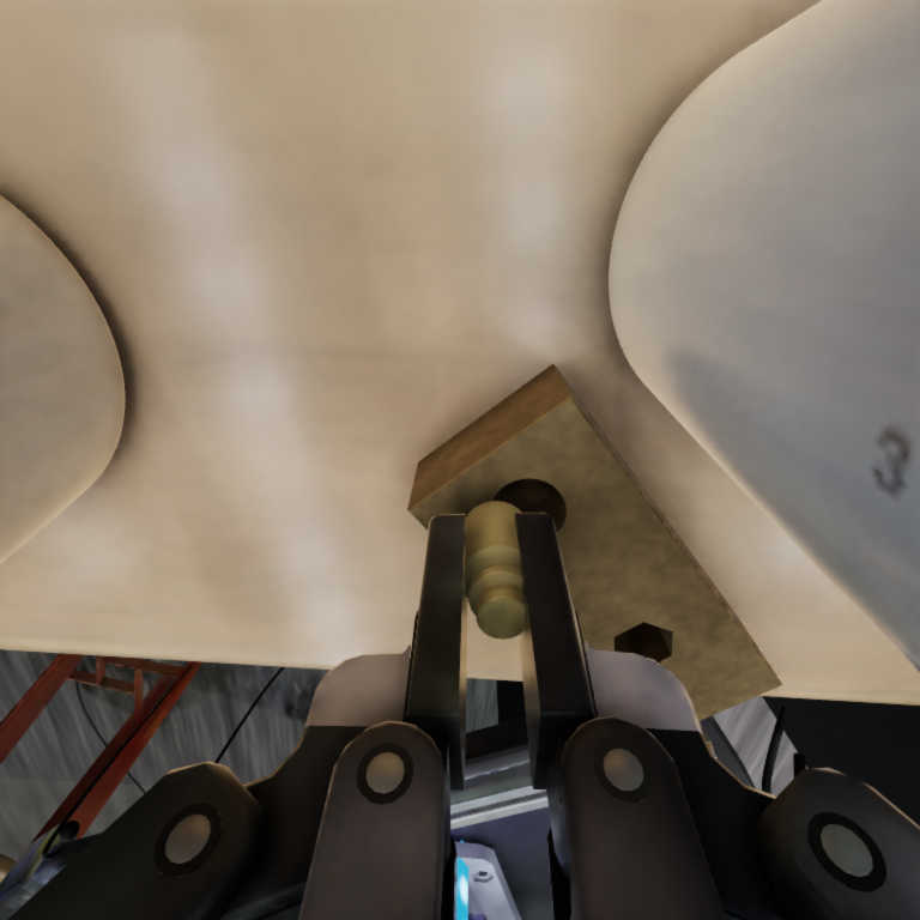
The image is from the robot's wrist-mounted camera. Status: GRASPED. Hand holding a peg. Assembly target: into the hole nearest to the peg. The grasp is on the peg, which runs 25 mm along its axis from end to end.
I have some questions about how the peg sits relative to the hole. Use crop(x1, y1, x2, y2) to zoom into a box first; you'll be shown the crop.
crop(370, 410, 630, 670)
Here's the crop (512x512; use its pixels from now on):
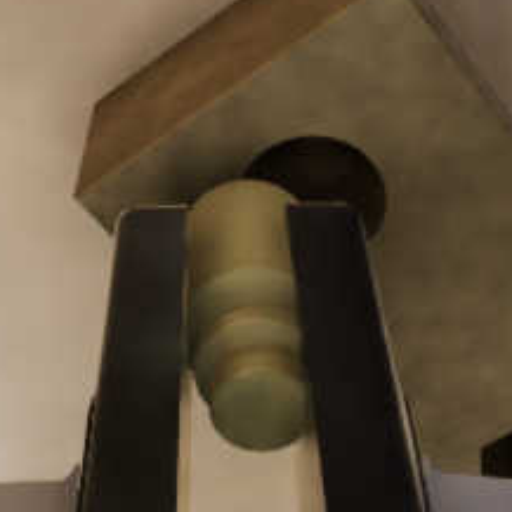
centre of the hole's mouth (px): (310, 203)
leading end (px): (247, 234)
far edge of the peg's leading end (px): (255, 289)
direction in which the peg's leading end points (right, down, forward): [0.03, -0.41, 0.91]
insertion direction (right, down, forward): [0.02, -0.44, 0.90]
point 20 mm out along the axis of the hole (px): (334, 331)
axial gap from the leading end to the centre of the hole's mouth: 2.2 mm
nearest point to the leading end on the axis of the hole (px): (313, 214)
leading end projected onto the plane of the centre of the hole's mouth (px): (246, 222)
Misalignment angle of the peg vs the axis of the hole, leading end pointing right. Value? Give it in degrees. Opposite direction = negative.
0
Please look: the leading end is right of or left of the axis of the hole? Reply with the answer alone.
left
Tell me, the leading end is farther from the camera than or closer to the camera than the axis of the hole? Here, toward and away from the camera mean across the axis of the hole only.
farther
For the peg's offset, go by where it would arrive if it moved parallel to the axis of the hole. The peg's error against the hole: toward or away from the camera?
Away
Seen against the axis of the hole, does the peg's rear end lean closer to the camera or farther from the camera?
closer
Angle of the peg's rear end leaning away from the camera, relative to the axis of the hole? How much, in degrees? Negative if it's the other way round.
-2
